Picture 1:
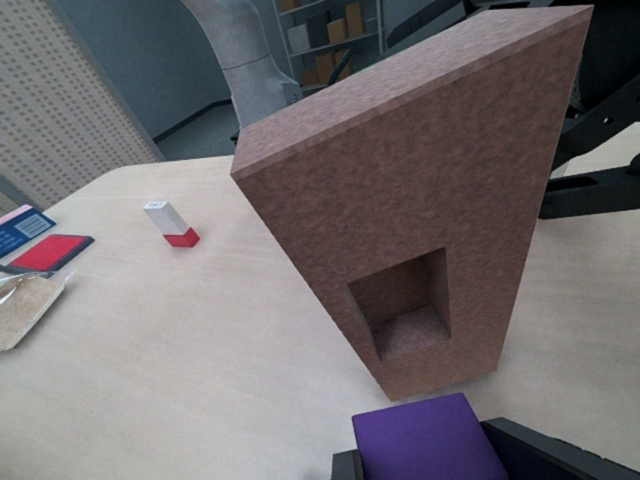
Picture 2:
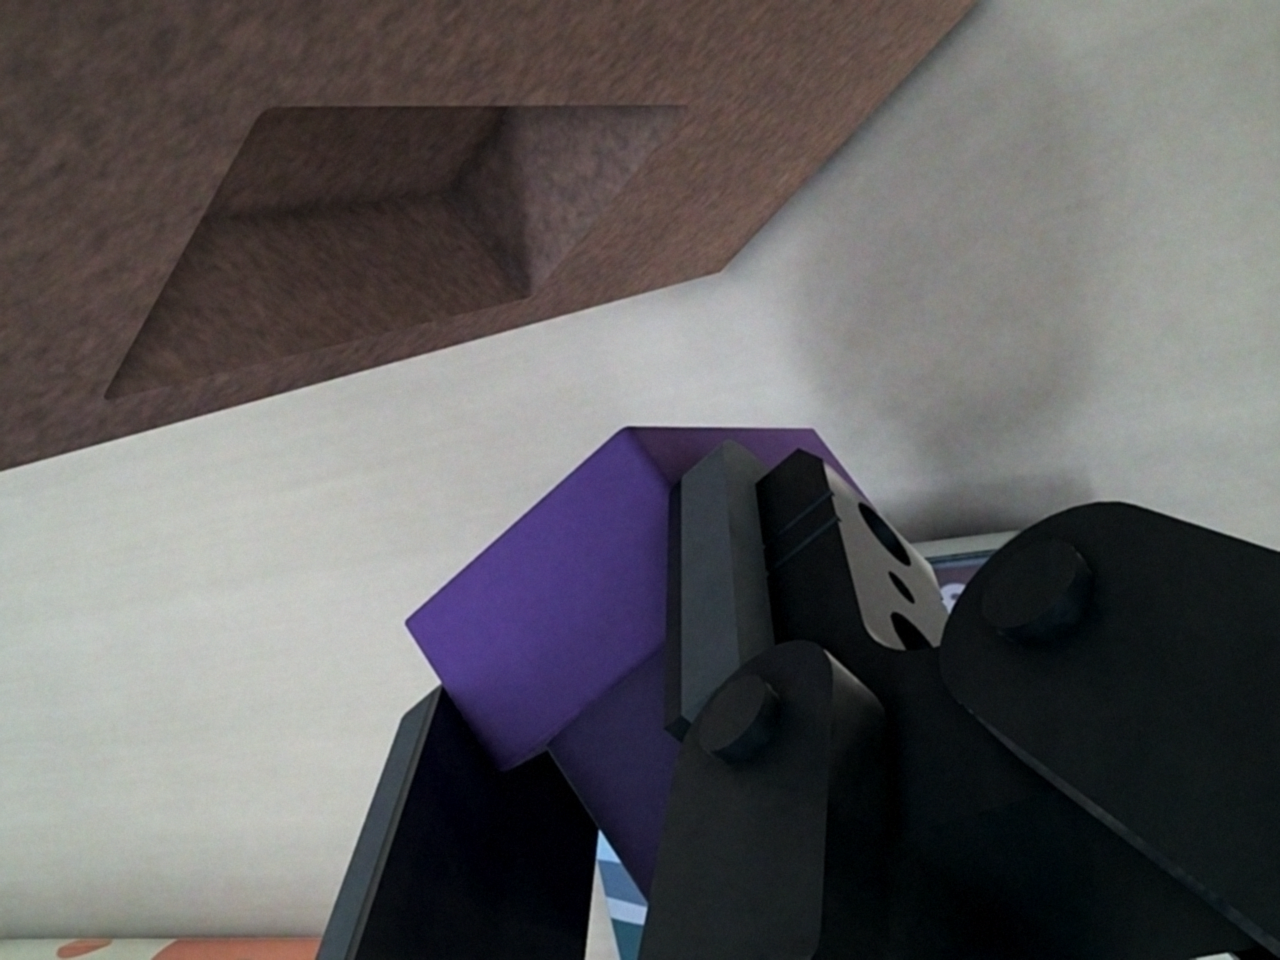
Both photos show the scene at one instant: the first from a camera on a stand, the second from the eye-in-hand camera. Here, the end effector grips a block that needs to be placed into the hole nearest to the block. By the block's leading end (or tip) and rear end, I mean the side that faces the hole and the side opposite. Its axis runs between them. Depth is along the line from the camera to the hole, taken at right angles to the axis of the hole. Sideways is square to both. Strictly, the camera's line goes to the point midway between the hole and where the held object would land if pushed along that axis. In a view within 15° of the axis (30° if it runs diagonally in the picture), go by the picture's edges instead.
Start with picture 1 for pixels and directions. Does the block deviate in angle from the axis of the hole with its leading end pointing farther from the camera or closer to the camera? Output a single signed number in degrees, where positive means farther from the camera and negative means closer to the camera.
7
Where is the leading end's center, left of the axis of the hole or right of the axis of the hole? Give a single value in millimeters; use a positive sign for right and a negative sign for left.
-16.7
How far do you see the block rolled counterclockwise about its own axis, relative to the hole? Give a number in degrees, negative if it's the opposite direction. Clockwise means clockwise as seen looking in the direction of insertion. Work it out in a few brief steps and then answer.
Across its leading end, its midline runs from (358,452) to (448,433)
Matched to the hole, that would run from (360,456) to (448,429)
So it's rolled about 13° clockwise
Answer: -13
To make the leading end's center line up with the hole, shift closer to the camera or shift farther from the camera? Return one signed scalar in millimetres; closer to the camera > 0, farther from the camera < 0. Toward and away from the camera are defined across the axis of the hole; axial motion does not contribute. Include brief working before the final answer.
Picture 1: leading end at (403,443), hole at (405,317)
Picture 2: leading end at (640,509), hole at (439,231)
Let g be the gap along the axis, d the offset away from picture 1's camera, and s the offset to the right in picture 1
s ≈ -16.7 mm
In picture 1 it looks 37.2 mm out along the axis: 0.89 g + 0.45 d + 0.04 s = 37.2
In picture 2 it looks -2.1 mm across the axis (right is positive): 0.54 d + 0.84 s = -2.1
Solving: g = 31.4 mm, d = 22.1 mm
Answer: 22.1
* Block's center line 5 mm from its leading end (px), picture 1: (409,461)
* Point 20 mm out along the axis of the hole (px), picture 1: (431,373)
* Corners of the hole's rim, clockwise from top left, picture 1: (337,286), (445,245), (451,338), (380,361)
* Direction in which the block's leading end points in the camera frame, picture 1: [-0.12, -0.55, 0.82]
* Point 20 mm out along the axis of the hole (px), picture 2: (563,384)
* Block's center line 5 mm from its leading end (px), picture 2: (664,542)
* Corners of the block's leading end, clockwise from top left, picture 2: (398,624), (623,424), (814,426), (651,560)
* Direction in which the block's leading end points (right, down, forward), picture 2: [-0.57, -0.79, 0.23]
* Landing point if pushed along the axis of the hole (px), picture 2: (482,312)
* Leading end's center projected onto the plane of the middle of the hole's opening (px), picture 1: (374,354)
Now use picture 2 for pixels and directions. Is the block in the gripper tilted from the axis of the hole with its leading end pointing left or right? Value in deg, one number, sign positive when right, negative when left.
3
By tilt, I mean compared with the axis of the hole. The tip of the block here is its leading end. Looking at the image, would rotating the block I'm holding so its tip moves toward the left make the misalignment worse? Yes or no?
No
